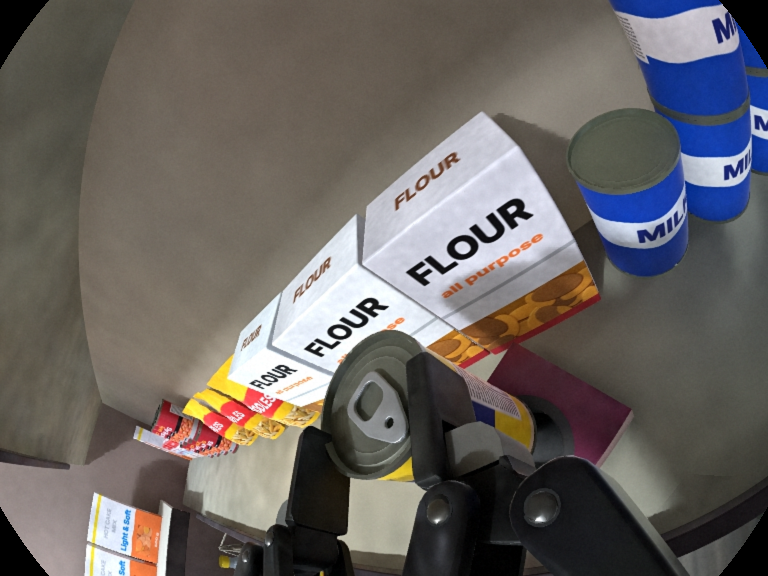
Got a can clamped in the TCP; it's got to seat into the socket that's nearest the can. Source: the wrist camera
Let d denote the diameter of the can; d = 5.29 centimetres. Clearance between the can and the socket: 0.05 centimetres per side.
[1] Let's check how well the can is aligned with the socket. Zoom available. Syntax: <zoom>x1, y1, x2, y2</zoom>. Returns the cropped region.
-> <zoom>340, 250, 650, 560</zoom>
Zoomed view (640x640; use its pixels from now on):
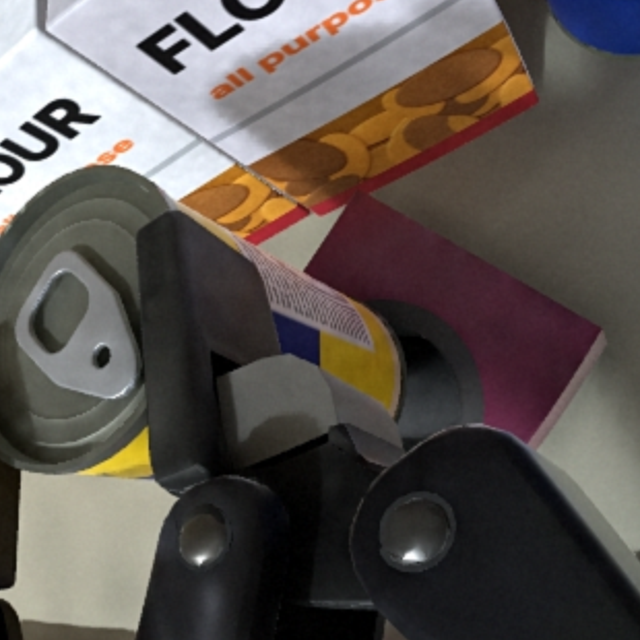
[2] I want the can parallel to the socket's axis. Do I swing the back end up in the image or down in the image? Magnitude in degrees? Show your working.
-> Leading end at x=313, y=389
50 mm back along its center line: x=206, y=360
If it were straight, that would be at x=202, y=362
The difference has a component of 2.3 px up in the image
At about 4.74 px/mm, that's 2.3 / 4.74 = 0.5 mm
Its back end leans asin(0.5 / 50) = 1° that way, so its leading end points down in the image
So: Down, 1°
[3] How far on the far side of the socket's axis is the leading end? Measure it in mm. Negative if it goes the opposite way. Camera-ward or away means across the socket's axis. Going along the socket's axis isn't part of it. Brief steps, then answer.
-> Leading end at x=313, y=389, socket at x=362, y=419
Gap along the axis ≈ 7.2 mm
Pushed straight in, it lands at x=325, y=391
Its miss has a component of 42.5 px away from the camera
Scale that way ≈ 3.26 px/mm
Offset = 42.5 / 3.26 = 13.0 mm
So: +13.0
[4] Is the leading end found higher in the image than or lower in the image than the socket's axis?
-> Higher
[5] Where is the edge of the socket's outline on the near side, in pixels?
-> x=457, y=433
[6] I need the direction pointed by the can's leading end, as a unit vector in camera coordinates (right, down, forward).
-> [0.70, 0.48, 0.52]
